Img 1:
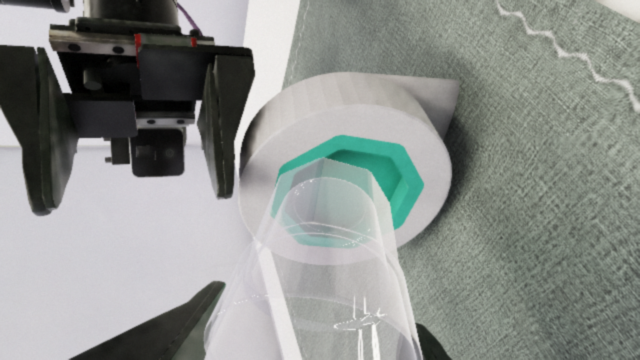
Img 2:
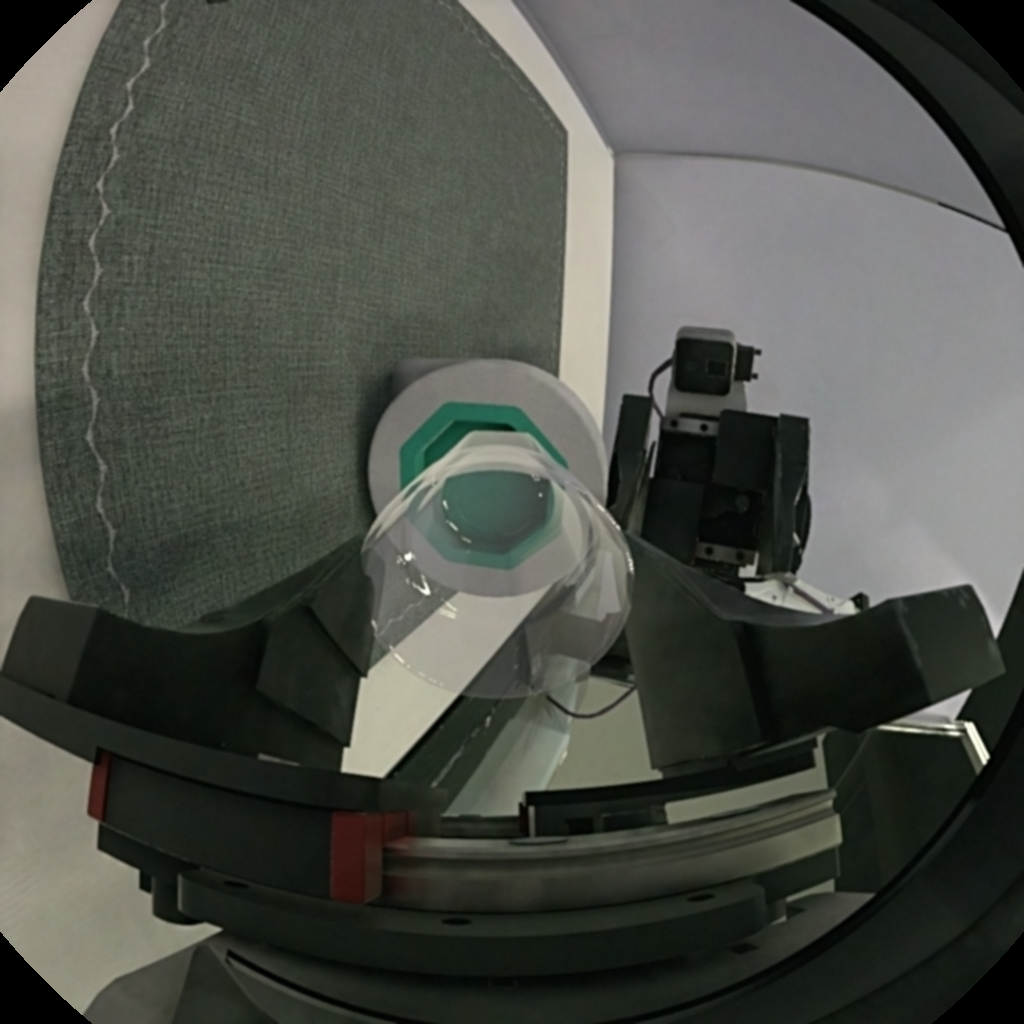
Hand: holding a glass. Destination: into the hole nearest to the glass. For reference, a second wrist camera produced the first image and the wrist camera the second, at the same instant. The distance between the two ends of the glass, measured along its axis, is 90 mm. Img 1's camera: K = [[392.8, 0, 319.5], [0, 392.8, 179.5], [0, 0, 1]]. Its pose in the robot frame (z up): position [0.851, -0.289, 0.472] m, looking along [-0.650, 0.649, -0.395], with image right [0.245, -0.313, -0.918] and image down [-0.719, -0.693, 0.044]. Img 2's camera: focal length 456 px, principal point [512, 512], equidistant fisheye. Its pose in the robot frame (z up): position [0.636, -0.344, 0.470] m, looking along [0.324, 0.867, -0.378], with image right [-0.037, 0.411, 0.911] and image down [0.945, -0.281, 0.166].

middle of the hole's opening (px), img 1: [346, 199]
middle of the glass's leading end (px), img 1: [329, 206]
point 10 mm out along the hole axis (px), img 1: [349, 211]
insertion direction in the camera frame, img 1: [-0.12, -0.65, 0.75]
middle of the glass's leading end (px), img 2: [498, 496]
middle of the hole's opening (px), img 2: [479, 489]
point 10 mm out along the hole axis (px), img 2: [473, 496]
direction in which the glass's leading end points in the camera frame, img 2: [-0.02, -0.37, 0.93]
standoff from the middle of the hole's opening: 6.8 mm
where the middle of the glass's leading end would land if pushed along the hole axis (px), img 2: [501, 491]
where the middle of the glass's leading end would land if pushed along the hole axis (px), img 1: [328, 197]
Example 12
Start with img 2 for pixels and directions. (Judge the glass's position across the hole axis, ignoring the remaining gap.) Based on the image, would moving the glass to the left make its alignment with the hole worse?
No
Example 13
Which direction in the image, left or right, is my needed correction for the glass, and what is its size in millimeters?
Left, 11.2 mm
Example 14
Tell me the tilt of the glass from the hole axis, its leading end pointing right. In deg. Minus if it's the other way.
-12.9
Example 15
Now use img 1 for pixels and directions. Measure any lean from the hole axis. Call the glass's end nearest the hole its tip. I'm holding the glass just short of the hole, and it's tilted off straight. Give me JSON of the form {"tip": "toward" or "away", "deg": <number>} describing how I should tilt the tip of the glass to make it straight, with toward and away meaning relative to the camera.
{"tip": "toward", "deg": 5.5}
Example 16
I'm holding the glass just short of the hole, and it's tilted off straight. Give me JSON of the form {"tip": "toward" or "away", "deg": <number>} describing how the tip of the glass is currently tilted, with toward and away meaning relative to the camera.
{"tip": "away", "deg": 5.5}
